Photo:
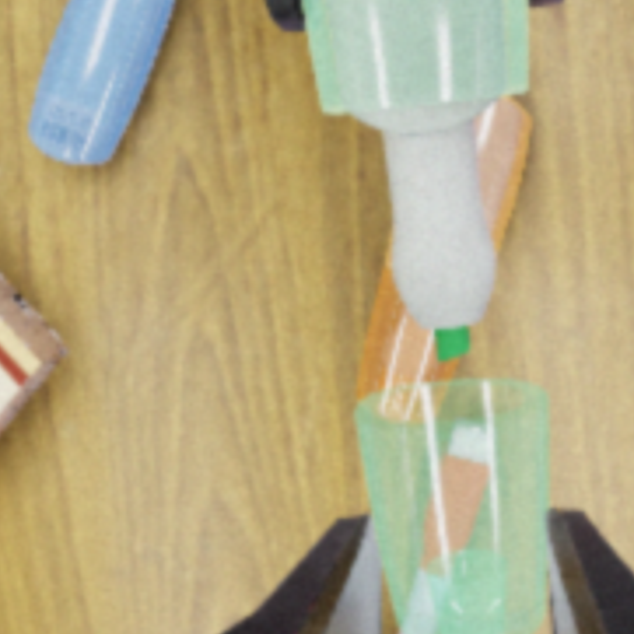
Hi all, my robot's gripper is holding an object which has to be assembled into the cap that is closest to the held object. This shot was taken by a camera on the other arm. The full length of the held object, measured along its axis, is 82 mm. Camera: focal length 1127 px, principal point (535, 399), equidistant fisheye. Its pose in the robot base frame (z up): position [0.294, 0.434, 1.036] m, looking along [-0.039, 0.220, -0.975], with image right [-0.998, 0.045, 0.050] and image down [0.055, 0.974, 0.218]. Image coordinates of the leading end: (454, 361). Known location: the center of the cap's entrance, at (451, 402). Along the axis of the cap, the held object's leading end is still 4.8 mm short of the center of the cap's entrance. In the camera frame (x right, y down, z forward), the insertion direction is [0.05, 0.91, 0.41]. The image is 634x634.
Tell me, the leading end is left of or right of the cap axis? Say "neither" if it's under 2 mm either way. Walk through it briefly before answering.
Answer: Leading end at (454, 361), cap at (451, 402)
Gap along the axis ≈ 4.8 mm
Pushed straight in, it lands at (457, 395)
Its miss has a component of 6.4 px right
Scale that way ≈ 7.76 px/mm
Offset = 6.4 / 7.76 = 0.8 mm
Answer: neither
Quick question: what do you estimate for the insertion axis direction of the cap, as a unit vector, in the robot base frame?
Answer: [-0.01, 0.98, -0.20]
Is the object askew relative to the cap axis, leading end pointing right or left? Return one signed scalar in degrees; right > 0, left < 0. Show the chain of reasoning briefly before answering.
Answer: Leading end at (454, 361)
30 mm back along its center line: (428, 127)
If it were straight, that would be at (436, 129)
The difference has a component of 7.6 px left
At about 8.32 px/mm, that's 7.6 / 8.32 = 0.9 mm
Its rear end leans asin(0.9 / 30) = 2° that way, so its leading end points right
Answer: 2
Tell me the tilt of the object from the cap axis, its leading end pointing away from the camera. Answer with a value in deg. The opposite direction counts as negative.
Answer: -4
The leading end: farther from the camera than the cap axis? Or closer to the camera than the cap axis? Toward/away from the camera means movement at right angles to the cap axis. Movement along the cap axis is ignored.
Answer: Farther
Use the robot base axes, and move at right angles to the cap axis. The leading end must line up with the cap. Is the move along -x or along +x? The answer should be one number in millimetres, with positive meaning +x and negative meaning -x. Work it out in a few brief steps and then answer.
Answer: Move right ≈ -0.8 mm, along [-1.00, -0.02, -0.04]
Move farther from the camera ≈ -2.0 mm, along [0.04, -0.20, -0.98]
x: -0.8 × -1.0 + -2.0 × 0.04 = 0.7 mm
Answer: 0.7
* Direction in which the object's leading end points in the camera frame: [0.08, 0.93, 0.35]
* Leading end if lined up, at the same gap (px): (448, 367)
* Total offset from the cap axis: 2.2 mm
